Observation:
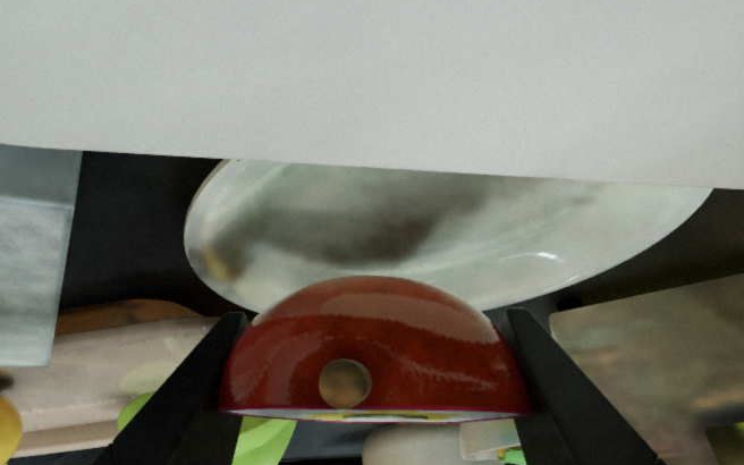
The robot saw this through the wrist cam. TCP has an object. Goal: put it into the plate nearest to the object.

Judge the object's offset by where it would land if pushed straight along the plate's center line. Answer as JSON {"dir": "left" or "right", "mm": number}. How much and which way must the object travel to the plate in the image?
{"dir": "right", "mm": 14.9}

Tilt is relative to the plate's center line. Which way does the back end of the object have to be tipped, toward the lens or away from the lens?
Toward the lens

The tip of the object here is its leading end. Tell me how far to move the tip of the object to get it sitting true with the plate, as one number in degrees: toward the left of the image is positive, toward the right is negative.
7.6°

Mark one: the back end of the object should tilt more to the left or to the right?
right

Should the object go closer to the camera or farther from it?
Closer

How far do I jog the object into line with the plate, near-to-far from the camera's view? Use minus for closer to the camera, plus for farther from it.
-3.1 mm
